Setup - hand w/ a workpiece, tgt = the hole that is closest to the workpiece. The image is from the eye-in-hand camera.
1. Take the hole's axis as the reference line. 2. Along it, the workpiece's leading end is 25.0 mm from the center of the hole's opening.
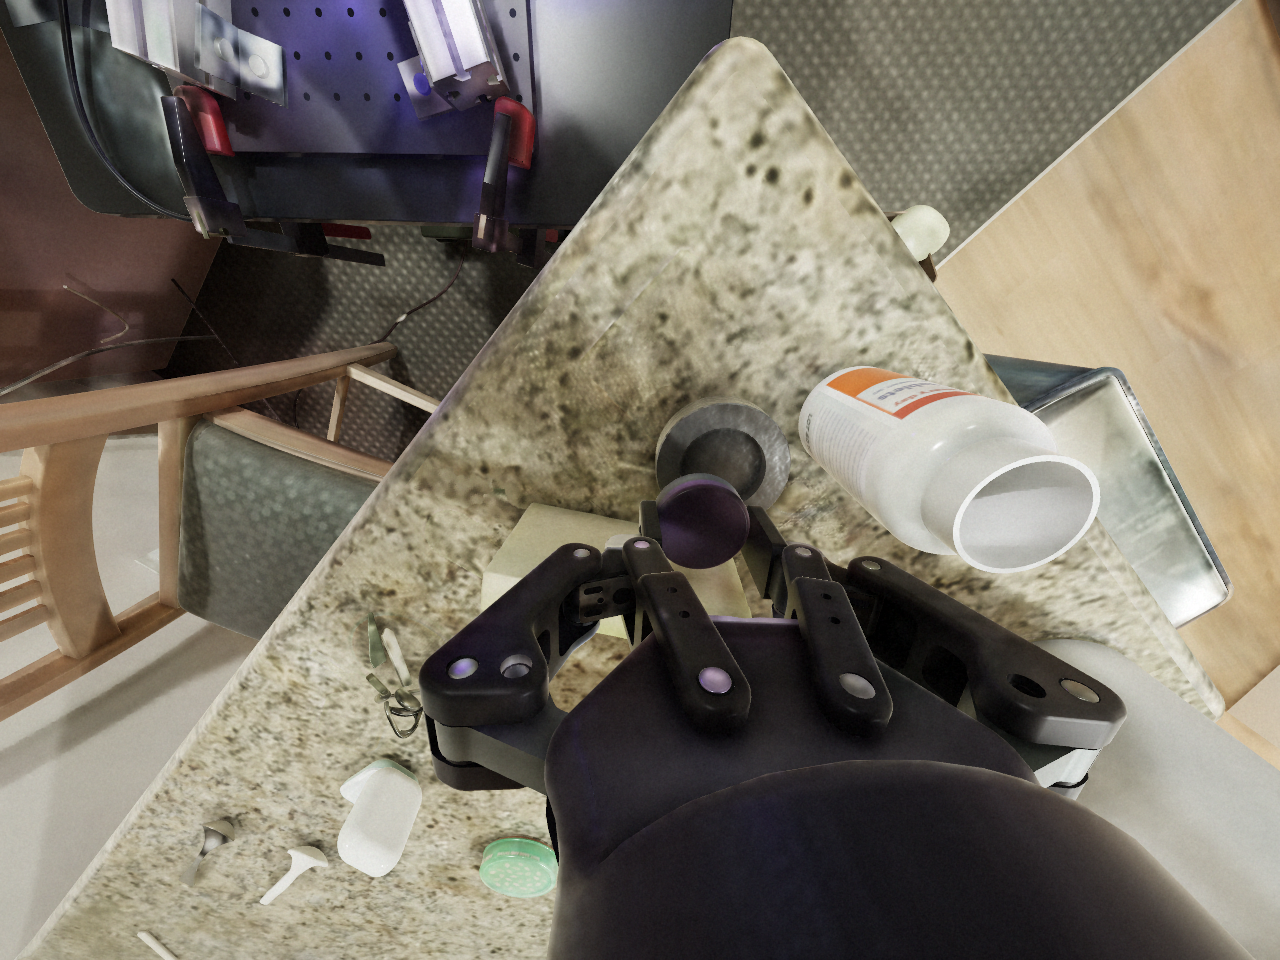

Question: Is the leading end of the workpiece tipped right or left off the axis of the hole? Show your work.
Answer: Leading end at (697, 514)
10 mm back along its center line: (700, 525)
If it were straight, that would be at (699, 526)
The difference has a component of 1.6 px right
At about 2.43 px/mm, that's 1.6 / 2.43 = 0.7 mm
Its back end leans asin(0.7 / 10) = 4° that way, so its leading end points left
=> left
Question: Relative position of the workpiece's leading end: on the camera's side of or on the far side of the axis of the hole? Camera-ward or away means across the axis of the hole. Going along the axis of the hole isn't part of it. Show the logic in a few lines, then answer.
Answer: Leading end at (697, 514), hole at (722, 469)
Gap along the axis ≈ 25.0 mm
Pushed straight in, it lands at (692, 490)
Its miss has a component of 12.1 px away from the camera
Scale that way ≈ 1.87 px/mm
Offset = 12.1 / 1.87 = 6.5 mm
=> far side
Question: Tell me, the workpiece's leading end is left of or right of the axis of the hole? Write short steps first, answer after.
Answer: Leading end at (697, 514), hole at (722, 469)
Gap along the axis ≈ 25.0 mm
Pushed straight in, it lands at (692, 490)
Its miss has a component of 34.8 px left
Scale that way ≈ 2.08 px/mm
Offset = 34.8 / 2.08 = 16.7 mm
=> left
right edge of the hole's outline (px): (765, 457)
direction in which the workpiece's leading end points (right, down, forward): [-0.03, -0.38, 0.93]
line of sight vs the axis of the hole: 23 deg
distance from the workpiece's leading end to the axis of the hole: 18.0 mm
